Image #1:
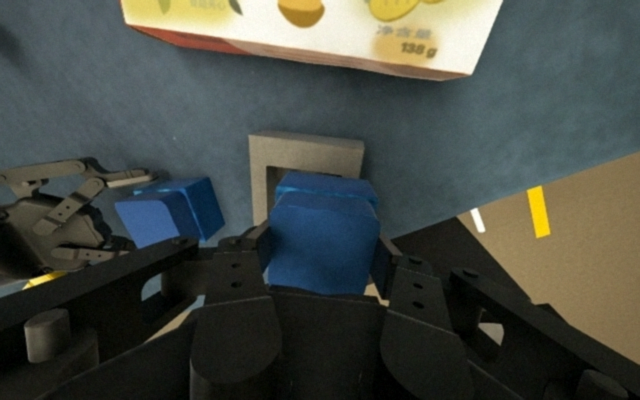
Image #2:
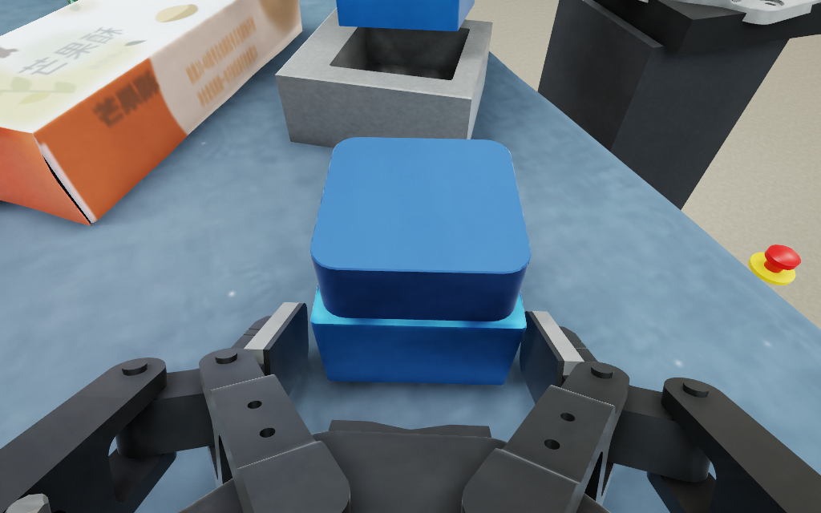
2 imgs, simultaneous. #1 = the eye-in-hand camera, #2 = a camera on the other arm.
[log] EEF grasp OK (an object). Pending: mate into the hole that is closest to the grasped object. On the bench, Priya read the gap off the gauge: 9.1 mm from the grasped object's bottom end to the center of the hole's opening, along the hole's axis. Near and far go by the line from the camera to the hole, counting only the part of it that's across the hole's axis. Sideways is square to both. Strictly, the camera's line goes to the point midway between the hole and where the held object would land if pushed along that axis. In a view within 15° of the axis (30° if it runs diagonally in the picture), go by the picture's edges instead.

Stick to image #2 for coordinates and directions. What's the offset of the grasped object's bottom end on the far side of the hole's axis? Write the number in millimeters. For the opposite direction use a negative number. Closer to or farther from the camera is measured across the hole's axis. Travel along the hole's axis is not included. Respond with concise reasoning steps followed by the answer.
Image #2: leading end at (410, 13), hole at (403, 46)
Image #1: leading end at (323, 212), hole at (301, 205)
Let g be the gap along the axis, d the offset away from image #2's camera, and s the offset to the right in image #2
s ≈ 3.9 mm
In image #2 it looks 16.6 mm out along the axis: 0.92 g + 0.39 d = 16.6
In image #1 it looks 19.0 mm across the axis (right is positive): 0.8 d + 0.6 s = 19.0
Solving: g = 9.2 mm, d = 20.8 mm
So: 20.8

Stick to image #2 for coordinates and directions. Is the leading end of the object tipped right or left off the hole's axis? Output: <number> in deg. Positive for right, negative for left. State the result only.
2

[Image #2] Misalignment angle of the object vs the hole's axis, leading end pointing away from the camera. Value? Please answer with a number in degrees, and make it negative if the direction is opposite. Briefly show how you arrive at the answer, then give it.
If it were straight, the object would be seen about 70° from end-on
It's seen about 78° from end-on
Its back end leans 78 - 70 = 8° farther from the camera, so its leading end points closer to the camera
So: -8

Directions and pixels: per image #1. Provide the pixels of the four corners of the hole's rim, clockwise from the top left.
(265, 164), (342, 175), (333, 241), (267, 229)

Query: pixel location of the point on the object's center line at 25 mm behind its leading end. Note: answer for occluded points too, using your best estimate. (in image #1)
(322, 227)

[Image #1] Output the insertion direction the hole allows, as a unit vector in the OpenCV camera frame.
[0.17, -0.41, 0.90]

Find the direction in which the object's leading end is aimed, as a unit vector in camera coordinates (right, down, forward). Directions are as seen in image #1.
[0.04, -0.37, 0.93]

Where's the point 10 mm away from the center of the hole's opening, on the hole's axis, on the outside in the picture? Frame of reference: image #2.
(403, 27)

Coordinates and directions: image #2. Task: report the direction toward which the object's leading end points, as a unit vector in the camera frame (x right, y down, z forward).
[0.02, 0.75, 0.66]

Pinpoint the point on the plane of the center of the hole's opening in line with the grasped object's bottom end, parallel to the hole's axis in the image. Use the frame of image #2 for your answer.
(410, 30)

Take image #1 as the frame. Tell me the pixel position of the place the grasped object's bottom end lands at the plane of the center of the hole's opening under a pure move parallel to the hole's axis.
(324, 207)

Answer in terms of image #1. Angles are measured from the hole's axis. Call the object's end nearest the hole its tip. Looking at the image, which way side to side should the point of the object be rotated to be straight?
Right
